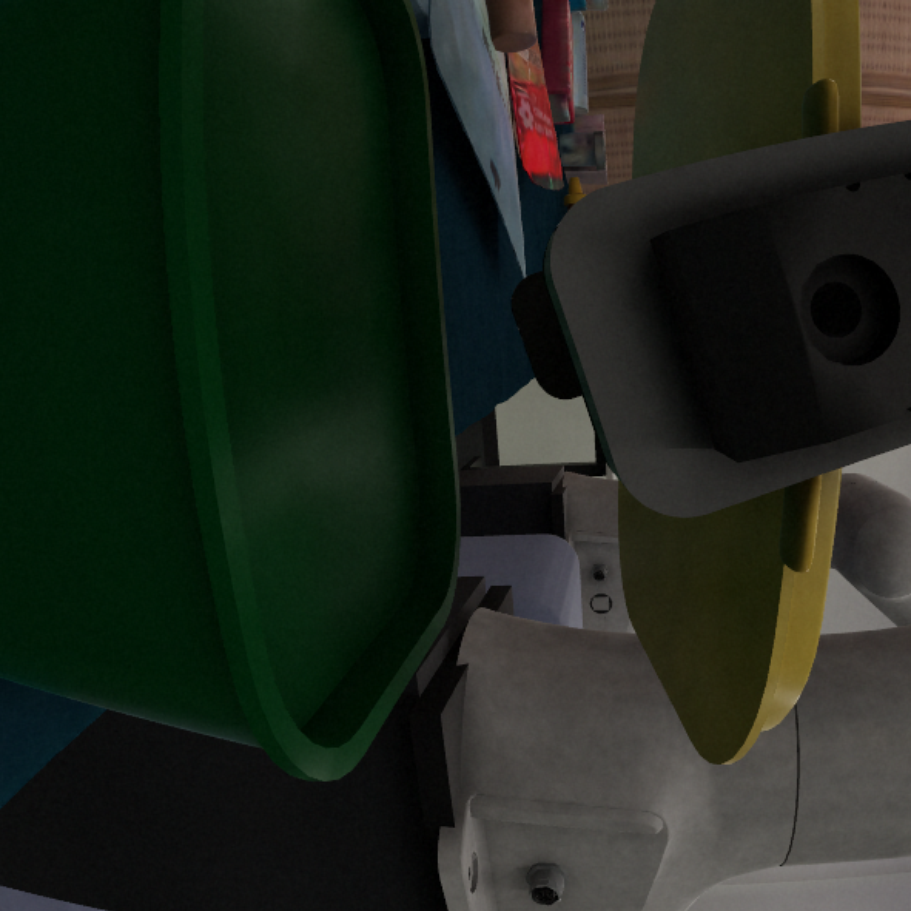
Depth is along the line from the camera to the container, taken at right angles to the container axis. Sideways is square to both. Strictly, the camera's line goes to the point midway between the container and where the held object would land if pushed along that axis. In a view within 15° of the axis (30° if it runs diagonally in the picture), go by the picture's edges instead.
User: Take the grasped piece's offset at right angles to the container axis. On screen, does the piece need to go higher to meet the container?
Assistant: Yes
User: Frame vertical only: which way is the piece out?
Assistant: Toward the bottom
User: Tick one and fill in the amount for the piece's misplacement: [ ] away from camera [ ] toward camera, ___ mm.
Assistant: Away from camera, 11.4 mm
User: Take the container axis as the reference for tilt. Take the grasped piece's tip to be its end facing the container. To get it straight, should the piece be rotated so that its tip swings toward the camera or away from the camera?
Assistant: Away from the camera
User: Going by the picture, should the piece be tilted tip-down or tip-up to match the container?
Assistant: tip-down
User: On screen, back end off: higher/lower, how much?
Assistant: Lower, 6°
